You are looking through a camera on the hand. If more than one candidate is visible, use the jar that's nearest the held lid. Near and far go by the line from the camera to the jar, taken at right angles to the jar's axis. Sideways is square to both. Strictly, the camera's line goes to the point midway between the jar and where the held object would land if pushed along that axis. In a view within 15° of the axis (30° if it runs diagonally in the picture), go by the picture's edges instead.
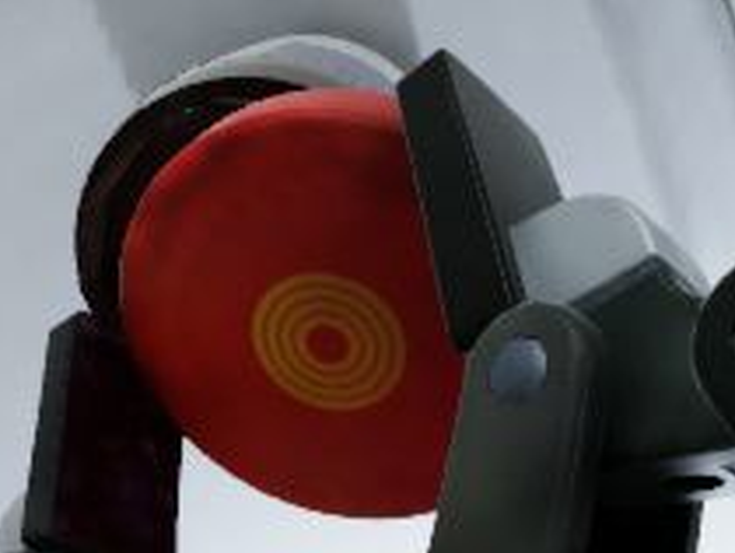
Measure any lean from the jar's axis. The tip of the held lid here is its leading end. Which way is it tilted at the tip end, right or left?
right
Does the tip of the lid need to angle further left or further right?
Further left
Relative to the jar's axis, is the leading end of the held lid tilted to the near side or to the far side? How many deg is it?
12° to the near side
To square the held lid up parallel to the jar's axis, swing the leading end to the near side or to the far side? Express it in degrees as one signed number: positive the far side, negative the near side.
12
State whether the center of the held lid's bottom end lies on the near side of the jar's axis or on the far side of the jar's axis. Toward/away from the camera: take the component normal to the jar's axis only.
Near side
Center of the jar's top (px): (239, 275)
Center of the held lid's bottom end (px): (350, 305)
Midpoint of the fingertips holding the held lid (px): (271, 213)
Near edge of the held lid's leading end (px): (442, 110)
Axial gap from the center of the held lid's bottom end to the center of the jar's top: 0.0159 m
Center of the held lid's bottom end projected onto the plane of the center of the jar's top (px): (359, 271)
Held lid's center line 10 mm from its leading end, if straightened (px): (343, 331)
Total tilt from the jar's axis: 14°
